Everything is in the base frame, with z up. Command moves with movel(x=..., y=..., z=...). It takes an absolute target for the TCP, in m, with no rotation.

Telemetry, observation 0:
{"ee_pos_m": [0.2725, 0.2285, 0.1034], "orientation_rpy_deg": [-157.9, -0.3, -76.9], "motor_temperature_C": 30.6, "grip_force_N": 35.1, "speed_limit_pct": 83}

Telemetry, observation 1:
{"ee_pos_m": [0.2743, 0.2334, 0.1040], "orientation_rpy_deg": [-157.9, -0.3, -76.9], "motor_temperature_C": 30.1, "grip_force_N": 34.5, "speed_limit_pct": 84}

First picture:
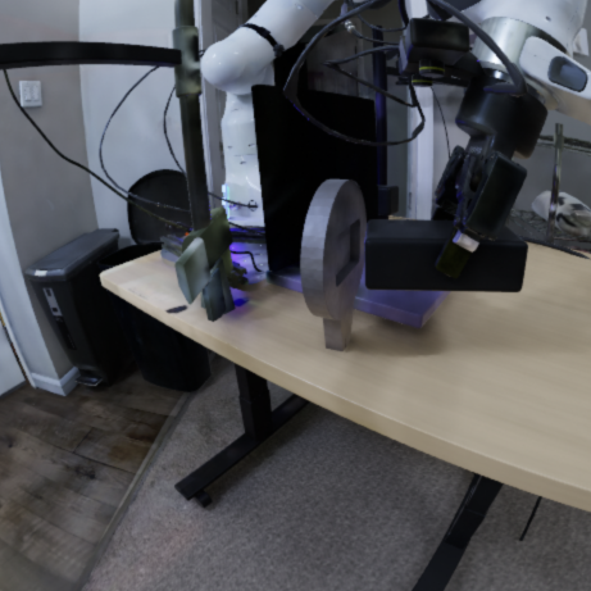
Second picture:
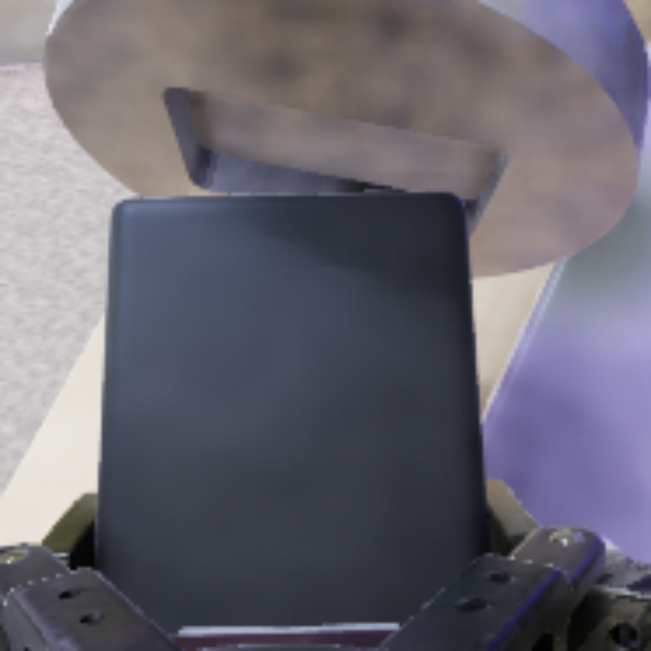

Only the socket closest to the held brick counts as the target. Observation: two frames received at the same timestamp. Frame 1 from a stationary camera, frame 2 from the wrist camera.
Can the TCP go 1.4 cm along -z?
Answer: movel(x=0.2743, y=0.2334, z=0.0900)
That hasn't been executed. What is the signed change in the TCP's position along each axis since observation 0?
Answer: [0.0018, 0.0049, 0.0006]
